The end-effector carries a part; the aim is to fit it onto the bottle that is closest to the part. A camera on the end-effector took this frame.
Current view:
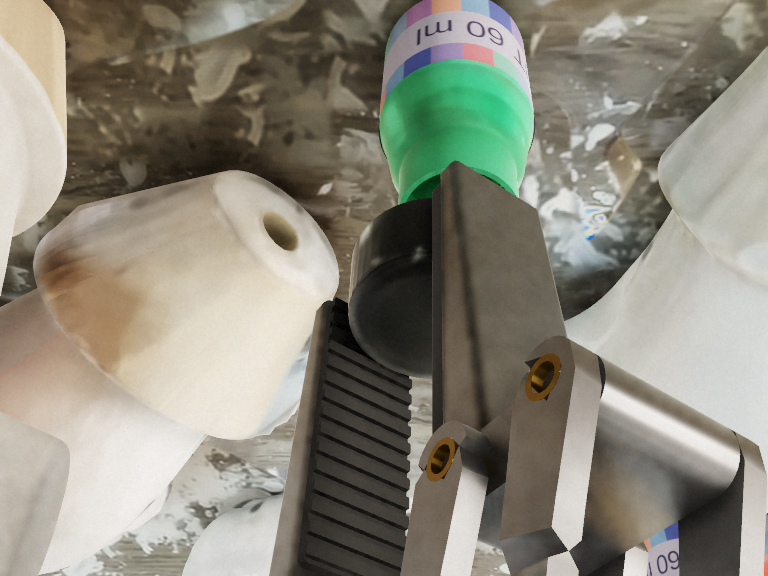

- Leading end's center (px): (436, 265)
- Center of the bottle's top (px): (458, 218)
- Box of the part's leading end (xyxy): [352, 196, 521, 325]
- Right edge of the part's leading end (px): (521, 263)
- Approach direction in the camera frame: [0.04, -0.66, 0.75]
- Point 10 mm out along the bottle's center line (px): (459, 245)
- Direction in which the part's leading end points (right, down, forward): [0.04, -0.66, 0.75]
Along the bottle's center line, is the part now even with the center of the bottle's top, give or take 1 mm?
No
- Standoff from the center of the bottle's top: 19 mm
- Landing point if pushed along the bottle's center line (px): (436, 210)
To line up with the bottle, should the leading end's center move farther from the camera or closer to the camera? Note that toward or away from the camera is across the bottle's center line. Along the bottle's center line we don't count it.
Farther
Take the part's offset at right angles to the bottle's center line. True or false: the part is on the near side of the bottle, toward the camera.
True
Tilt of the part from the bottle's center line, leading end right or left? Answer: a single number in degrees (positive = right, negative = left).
0
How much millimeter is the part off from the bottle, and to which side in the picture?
5 mm to the left
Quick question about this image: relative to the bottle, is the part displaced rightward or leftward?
It's displaced leftward.
